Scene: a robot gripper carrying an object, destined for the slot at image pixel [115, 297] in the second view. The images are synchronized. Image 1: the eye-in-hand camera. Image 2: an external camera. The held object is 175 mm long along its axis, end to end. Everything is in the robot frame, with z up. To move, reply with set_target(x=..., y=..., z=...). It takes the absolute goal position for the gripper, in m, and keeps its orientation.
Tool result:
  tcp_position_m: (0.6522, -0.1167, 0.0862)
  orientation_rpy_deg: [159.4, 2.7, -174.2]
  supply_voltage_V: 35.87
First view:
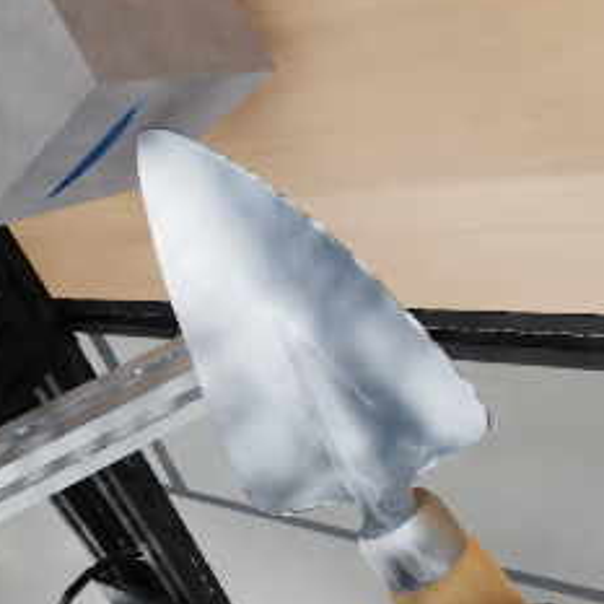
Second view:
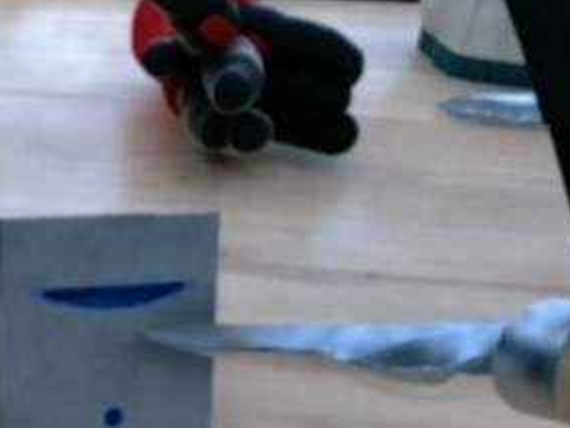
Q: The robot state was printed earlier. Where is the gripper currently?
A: (0.6522, -0.1167, 0.0862)
